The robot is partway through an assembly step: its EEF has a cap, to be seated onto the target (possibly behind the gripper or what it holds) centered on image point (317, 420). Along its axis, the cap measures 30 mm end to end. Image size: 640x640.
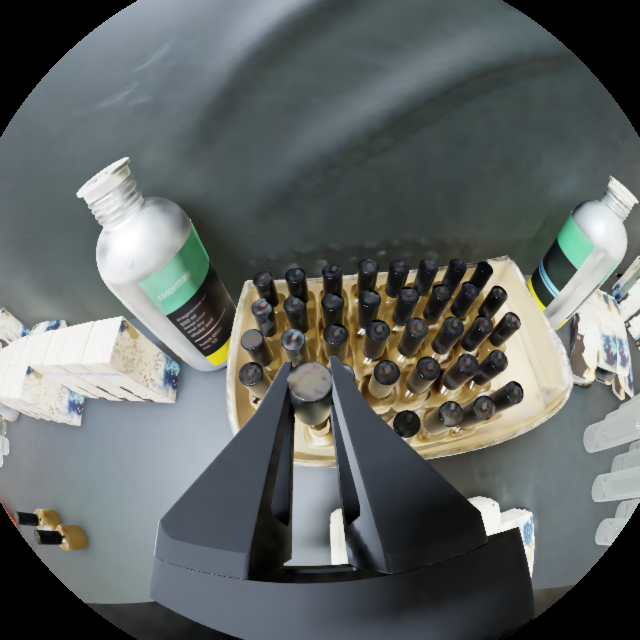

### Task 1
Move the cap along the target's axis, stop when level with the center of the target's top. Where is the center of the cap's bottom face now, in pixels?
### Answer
(317, 420)
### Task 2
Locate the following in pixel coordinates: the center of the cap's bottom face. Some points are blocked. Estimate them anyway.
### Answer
(312, 408)
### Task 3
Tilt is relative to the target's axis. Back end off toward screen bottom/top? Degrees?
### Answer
Toward screen top, 6.0°
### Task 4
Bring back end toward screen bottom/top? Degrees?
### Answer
Toward screen bottom, 6.0°
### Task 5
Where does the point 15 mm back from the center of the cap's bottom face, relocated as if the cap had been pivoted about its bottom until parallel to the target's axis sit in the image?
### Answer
(308, 400)
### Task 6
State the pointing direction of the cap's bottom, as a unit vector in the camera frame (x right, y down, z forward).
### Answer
[0.00, 0.62, 0.78]
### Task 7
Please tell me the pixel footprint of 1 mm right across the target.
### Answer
1.8
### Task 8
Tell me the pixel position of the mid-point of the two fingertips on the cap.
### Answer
(310, 369)
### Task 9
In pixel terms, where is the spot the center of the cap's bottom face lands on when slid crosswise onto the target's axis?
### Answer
(312, 408)
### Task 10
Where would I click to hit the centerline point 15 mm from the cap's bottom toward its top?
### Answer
(311, 396)
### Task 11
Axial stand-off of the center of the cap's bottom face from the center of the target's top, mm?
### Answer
Unclear from nearly end-on: probably 25 to 40 mm. A look from the side would help.
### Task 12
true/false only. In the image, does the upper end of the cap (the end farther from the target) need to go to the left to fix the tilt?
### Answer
true
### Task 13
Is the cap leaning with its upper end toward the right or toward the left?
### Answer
Its upper end is leaning toward the right.
